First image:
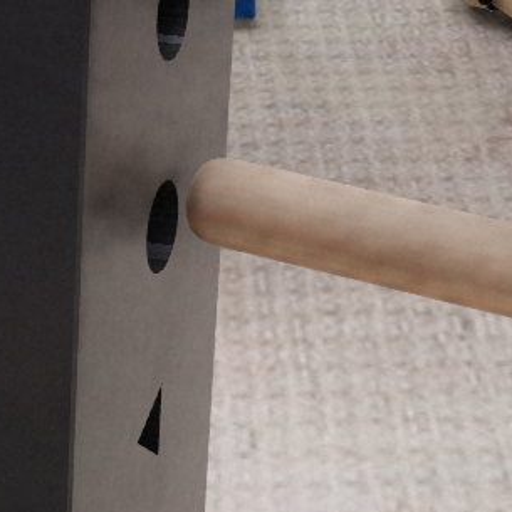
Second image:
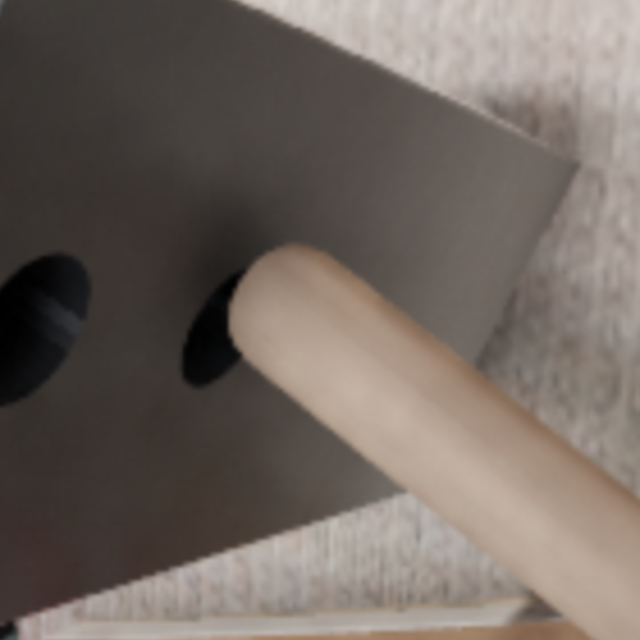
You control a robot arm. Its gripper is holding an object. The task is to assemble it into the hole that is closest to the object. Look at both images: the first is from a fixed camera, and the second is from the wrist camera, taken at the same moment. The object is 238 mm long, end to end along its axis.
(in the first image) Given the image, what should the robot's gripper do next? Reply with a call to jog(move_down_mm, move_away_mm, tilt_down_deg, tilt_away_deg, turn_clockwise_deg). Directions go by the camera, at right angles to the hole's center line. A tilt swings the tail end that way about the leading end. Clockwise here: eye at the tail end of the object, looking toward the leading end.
jog(6.0, -6.2, -5, 5, 0)
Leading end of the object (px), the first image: (195, 195)
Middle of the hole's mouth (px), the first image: (162, 226)
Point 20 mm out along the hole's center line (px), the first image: (276, 243)
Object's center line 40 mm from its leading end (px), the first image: (416, 246)
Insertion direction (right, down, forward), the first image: [-0.95, -0.14, 0.27]
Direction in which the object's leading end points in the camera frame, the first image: [-0.91, -0.23, 0.35]
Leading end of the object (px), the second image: (256, 282)
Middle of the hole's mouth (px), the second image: (226, 327)
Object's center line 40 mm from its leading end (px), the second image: (536, 495)
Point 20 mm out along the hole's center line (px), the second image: (359, 412)
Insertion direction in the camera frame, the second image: [-0.83, -0.52, 0.22]
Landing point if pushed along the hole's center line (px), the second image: (236, 269)
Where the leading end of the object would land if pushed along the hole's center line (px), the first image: (178, 192)

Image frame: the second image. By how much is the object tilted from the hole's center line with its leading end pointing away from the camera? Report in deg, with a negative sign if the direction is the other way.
-5

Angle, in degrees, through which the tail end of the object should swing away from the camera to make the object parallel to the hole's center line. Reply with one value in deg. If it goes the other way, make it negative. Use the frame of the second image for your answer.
-5
